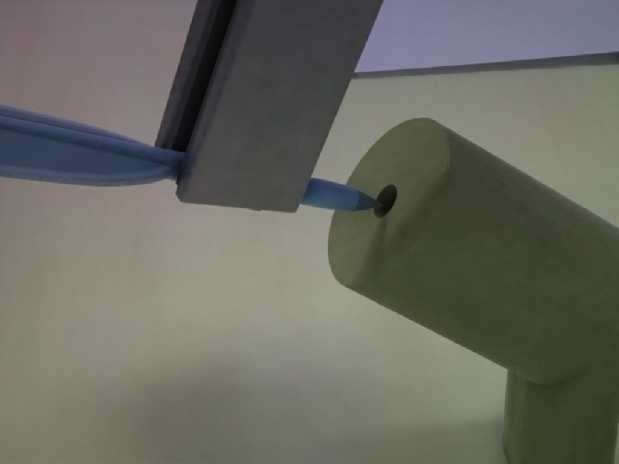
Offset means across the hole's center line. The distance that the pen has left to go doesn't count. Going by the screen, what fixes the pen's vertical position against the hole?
Bring it higher

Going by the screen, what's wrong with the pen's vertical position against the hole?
It's low

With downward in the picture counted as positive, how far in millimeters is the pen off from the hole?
+1.2 mm

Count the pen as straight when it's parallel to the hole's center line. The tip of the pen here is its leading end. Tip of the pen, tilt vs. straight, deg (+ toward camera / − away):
-8.7°

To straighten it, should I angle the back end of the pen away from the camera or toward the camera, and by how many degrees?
Away from the camera, 8.7 degrees

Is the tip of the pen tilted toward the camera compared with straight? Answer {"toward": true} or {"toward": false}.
{"toward": false}

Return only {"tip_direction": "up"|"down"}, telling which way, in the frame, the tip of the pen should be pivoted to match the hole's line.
{"tip_direction": "down"}

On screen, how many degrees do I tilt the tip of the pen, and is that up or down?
14.6°, down

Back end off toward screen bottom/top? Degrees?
Toward screen bottom, 14.6°

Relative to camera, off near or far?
Near

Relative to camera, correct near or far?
Far
